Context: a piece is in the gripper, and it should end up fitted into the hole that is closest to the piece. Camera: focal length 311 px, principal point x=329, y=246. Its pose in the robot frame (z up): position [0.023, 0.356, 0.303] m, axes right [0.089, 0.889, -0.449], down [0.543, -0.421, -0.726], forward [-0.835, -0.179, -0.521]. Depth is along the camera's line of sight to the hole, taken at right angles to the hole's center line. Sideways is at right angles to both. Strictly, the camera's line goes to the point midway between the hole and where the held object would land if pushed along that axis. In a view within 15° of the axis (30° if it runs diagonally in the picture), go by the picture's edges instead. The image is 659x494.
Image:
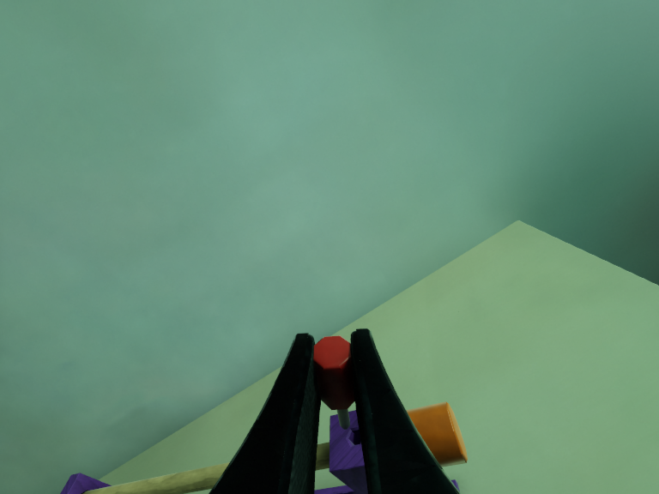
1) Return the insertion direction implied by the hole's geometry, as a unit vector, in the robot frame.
[0.00, 0.00, -1.00]
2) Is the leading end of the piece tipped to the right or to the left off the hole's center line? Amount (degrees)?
16° left
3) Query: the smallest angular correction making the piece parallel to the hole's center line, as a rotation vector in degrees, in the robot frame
[20, 0, 0]
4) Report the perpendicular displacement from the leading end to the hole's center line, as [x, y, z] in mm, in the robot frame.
[-0.1, -0.2, 0.0]
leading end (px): x=345, y=427
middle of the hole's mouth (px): x=354, y=436
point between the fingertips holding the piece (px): x=334, y=351
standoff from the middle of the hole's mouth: 9.5 mm
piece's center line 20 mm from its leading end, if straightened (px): x=322, y=404
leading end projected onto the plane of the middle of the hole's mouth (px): x=355, y=436
